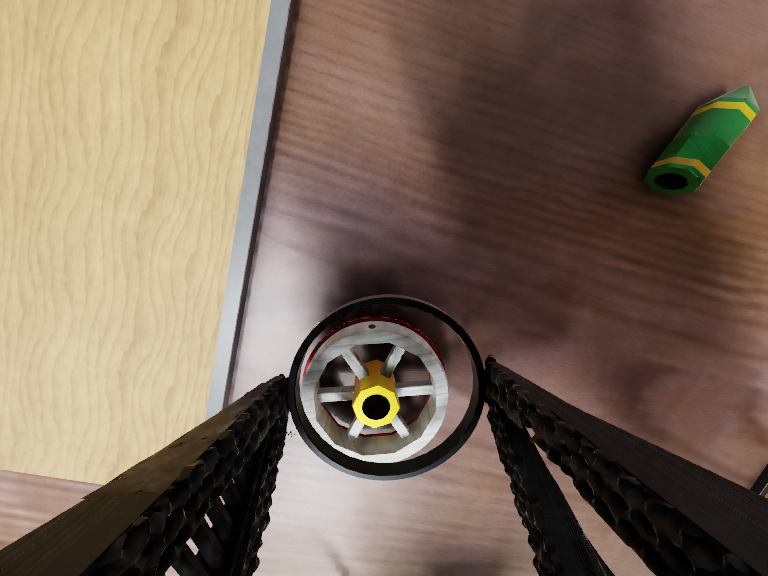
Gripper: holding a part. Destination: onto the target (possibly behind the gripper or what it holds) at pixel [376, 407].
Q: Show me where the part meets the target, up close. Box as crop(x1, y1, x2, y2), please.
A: crop(260, 220, 550, 510)
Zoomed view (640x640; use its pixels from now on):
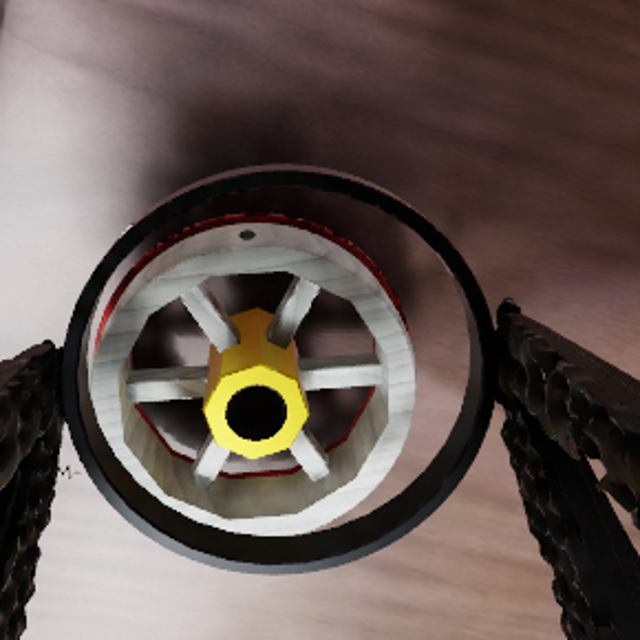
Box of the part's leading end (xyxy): [72, 164, 482, 546]

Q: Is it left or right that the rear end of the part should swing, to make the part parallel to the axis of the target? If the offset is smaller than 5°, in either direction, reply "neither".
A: neither

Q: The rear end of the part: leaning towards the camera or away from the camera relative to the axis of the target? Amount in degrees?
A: 1° towards

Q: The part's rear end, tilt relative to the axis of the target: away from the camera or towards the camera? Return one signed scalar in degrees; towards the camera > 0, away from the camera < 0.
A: +1
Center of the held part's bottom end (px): [281, 366]
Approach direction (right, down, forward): [-0.05, -0.16, 0.99]
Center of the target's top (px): [256, 414]

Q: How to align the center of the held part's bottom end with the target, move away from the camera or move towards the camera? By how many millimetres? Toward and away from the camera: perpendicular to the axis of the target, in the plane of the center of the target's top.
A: 13.5 mm away
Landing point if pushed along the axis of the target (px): [278, 346]
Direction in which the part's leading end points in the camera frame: [-0.04, -0.16, 0.99]
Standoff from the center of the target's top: 6.9 mm
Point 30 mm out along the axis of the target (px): [262, 552]
